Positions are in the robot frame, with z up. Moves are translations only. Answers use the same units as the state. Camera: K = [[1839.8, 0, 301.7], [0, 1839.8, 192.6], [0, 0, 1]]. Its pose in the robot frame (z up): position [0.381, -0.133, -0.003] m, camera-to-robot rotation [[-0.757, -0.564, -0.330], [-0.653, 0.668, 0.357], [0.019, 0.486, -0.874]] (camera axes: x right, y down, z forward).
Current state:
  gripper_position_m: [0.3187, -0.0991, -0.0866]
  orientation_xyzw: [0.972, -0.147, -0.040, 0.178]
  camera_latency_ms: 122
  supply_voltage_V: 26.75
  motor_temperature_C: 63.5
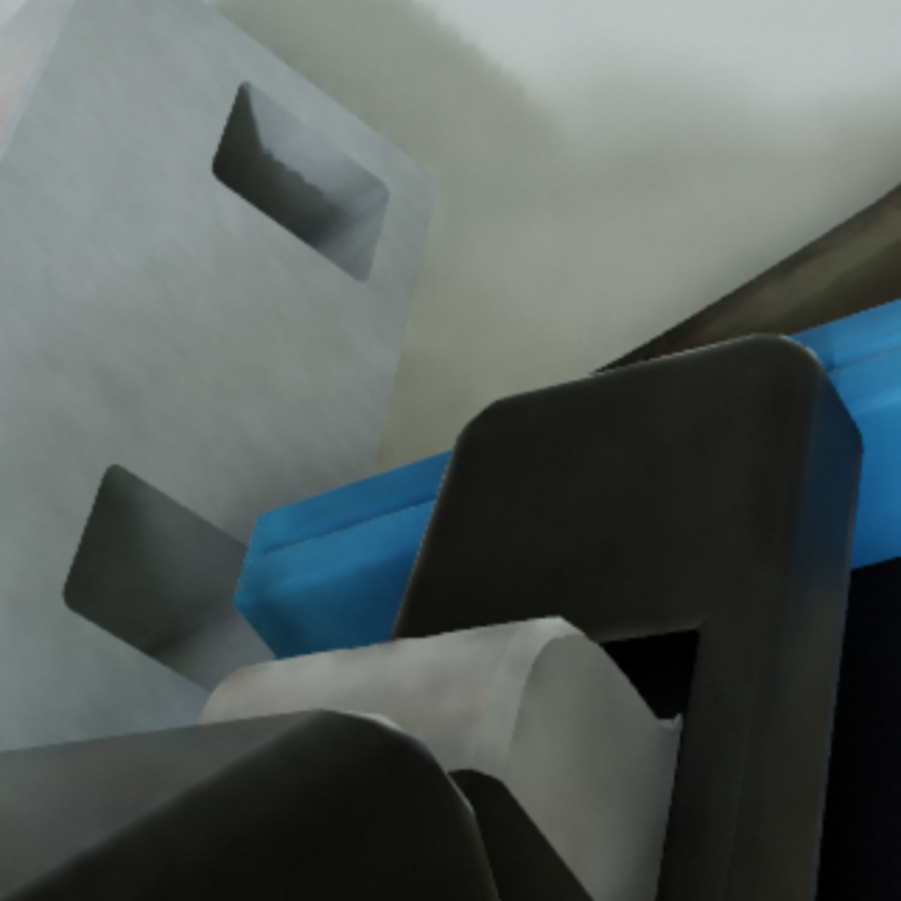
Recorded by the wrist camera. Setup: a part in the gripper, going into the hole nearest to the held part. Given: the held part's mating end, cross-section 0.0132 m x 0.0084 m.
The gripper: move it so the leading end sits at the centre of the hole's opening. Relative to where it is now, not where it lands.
[0.0071, 0.0028, -0.0007]

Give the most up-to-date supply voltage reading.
26.75 V

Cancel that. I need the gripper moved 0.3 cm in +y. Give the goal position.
[0.3187, -0.0961, -0.0866]
